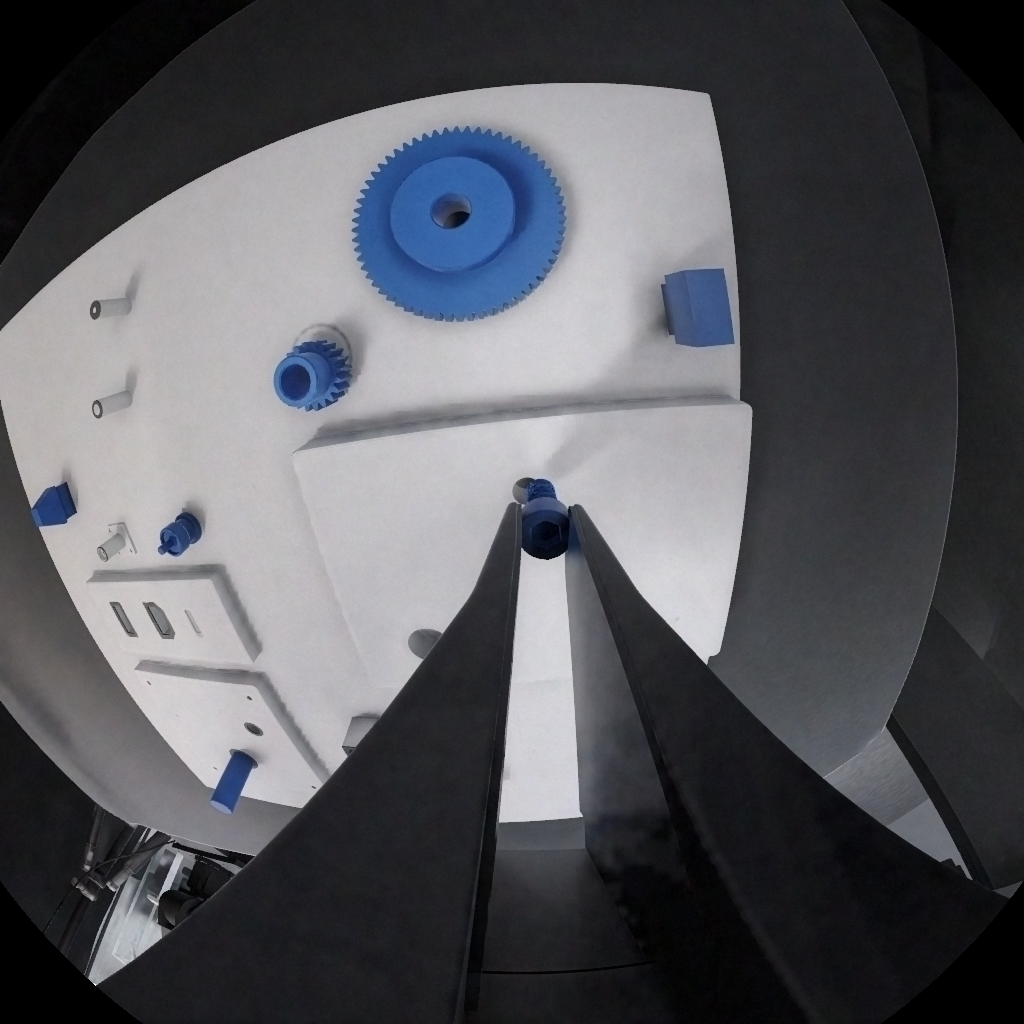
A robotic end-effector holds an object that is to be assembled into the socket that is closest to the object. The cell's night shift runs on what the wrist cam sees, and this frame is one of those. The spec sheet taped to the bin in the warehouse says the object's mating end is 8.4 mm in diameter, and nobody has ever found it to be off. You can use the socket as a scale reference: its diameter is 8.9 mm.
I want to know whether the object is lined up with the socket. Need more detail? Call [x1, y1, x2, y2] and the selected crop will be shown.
[460, 420, 580, 540]
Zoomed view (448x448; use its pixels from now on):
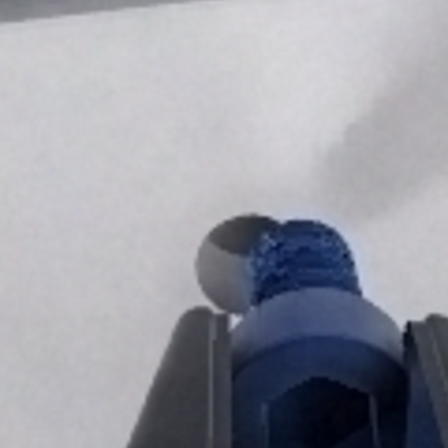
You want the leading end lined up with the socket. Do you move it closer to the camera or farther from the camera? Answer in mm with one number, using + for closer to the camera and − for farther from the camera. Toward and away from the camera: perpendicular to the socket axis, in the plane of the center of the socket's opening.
-3.2
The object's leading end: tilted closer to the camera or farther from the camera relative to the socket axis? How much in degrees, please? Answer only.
farther, 1°
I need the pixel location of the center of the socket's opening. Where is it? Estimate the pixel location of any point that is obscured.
(251, 266)
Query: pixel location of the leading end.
(300, 267)
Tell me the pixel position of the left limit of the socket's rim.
(196, 273)
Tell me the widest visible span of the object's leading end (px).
110 px
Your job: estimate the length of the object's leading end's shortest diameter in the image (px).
101 px
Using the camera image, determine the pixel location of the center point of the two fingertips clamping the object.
(304, 343)
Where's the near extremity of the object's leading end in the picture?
(294, 215)
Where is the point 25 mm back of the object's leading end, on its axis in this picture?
(315, 410)
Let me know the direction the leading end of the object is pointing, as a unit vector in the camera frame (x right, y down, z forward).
[0.02, -0.40, 0.92]
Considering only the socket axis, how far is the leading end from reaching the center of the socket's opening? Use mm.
9.0 mm
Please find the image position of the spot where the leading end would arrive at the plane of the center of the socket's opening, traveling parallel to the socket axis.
(293, 226)
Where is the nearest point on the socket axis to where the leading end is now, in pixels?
(254, 310)
